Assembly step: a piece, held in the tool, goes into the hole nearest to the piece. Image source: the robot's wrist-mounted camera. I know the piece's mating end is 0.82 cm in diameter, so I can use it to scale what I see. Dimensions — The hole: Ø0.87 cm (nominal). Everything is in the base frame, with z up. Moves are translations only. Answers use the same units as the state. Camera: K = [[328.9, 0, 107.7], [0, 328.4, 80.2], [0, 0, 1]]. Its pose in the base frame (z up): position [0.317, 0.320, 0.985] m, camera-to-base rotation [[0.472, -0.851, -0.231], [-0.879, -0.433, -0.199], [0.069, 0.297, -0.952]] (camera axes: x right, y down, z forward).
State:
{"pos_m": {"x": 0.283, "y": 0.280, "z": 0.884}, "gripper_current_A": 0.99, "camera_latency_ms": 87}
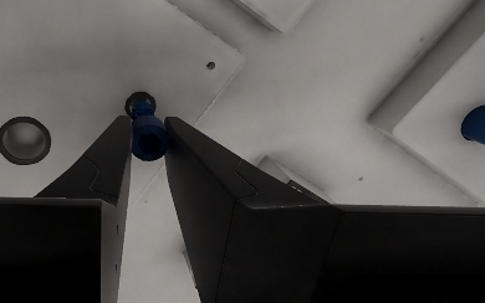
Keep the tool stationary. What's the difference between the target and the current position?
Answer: {"x": 0.000, "y": 0.000, "z": 0.000}
